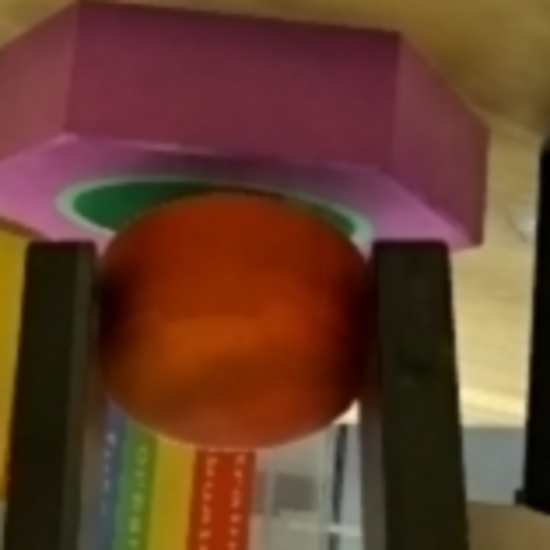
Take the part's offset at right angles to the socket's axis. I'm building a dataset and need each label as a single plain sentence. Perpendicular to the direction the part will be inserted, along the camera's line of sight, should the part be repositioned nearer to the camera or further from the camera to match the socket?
It should be repositioned further from the camera.
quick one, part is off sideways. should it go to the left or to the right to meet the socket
to the left
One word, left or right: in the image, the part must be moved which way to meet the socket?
left
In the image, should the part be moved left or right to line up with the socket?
Left
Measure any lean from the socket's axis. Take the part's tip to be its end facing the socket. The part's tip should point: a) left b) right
b
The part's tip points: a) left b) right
a
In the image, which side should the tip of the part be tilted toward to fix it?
Right
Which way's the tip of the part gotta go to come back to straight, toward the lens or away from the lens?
Toward
